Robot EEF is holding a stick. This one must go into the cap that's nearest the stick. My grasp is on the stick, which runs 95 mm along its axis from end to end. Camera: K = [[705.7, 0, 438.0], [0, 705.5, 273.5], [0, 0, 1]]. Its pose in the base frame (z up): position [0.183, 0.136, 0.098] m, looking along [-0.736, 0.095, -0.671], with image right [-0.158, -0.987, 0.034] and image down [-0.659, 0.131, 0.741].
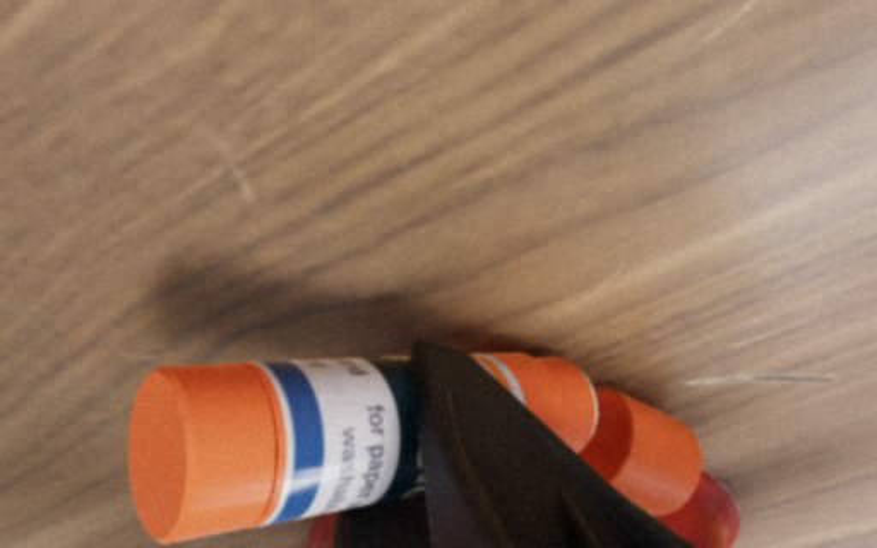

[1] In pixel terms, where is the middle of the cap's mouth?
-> [592, 438]
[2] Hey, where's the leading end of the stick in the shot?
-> [564, 406]
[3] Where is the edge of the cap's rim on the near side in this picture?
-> [626, 453]
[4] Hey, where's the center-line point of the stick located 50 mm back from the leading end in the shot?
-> [395, 425]
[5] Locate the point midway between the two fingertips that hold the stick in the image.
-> [409, 388]
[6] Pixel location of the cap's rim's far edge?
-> [561, 425]
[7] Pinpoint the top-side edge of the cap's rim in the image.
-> [609, 392]
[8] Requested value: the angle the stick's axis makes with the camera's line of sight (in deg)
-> 39°
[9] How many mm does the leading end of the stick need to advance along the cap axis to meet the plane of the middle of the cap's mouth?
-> 12.4 mm
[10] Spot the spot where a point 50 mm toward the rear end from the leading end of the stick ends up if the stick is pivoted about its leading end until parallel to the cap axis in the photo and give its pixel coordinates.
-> [388, 331]
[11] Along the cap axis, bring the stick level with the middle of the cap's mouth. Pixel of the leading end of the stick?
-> [600, 421]
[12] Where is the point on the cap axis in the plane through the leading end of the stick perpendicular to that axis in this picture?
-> [555, 423]
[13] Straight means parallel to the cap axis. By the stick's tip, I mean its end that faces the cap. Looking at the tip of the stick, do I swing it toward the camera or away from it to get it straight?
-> Toward
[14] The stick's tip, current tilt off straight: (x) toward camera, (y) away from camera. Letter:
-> y
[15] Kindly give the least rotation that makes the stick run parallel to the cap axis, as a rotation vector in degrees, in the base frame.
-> [-15, 16, -3]
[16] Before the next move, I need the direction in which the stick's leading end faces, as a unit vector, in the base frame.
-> [-0.63, -0.68, -0.38]
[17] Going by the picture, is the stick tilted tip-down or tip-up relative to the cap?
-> tip-up
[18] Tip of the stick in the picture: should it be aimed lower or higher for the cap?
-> lower
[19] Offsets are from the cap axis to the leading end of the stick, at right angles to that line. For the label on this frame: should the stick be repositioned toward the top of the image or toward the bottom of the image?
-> Bottom
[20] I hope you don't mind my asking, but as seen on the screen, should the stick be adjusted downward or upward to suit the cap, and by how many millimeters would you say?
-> Downward, 4.5 mm
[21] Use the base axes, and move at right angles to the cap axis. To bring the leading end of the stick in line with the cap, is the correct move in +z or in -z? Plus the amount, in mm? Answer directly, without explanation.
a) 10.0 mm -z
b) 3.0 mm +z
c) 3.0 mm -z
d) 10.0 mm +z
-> b
